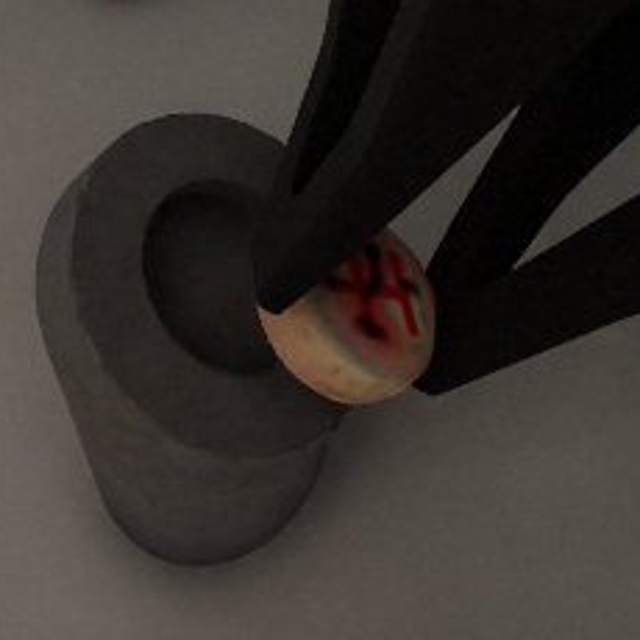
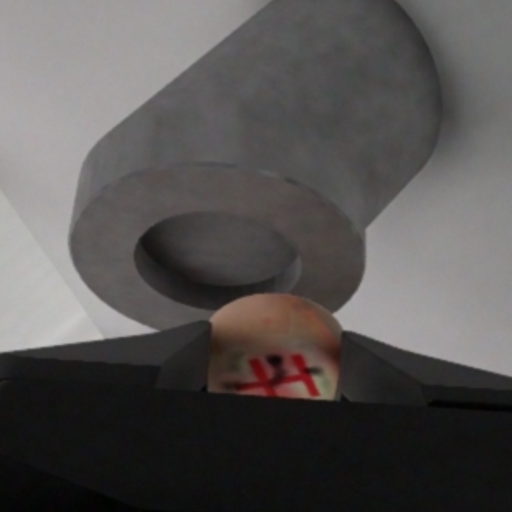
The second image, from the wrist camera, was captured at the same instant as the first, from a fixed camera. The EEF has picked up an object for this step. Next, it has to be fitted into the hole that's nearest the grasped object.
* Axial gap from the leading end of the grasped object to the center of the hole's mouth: 11.5 mm
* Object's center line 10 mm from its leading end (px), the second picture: (273, 379)
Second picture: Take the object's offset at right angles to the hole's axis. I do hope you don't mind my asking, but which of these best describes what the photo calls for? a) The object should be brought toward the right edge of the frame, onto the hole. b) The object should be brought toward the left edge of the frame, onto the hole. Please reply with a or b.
b
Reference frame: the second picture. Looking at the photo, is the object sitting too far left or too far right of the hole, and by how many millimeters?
Too far right, 11.4 mm
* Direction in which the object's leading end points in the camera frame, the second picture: [0.01, -0.77, 0.63]
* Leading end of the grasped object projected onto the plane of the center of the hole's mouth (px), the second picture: (277, 285)
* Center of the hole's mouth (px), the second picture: (217, 264)
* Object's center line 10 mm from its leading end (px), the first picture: (367, 288)
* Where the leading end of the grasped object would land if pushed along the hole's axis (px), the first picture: (285, 336)
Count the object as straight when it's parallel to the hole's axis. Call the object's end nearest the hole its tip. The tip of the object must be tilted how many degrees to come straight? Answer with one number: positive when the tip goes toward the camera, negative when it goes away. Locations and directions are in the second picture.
+7°
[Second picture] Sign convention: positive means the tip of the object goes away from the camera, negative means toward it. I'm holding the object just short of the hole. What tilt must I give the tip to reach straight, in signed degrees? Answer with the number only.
-7
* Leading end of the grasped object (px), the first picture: (327, 316)
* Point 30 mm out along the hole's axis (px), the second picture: (205, 406)
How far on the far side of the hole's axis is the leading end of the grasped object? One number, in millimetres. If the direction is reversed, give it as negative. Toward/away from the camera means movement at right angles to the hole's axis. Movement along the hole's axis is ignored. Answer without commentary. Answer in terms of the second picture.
5.5
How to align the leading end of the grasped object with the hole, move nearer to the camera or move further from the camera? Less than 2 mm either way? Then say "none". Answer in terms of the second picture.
Nearer
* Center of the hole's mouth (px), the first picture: (231, 272)
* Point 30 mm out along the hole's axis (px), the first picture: (340, 205)
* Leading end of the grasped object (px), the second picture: (275, 336)
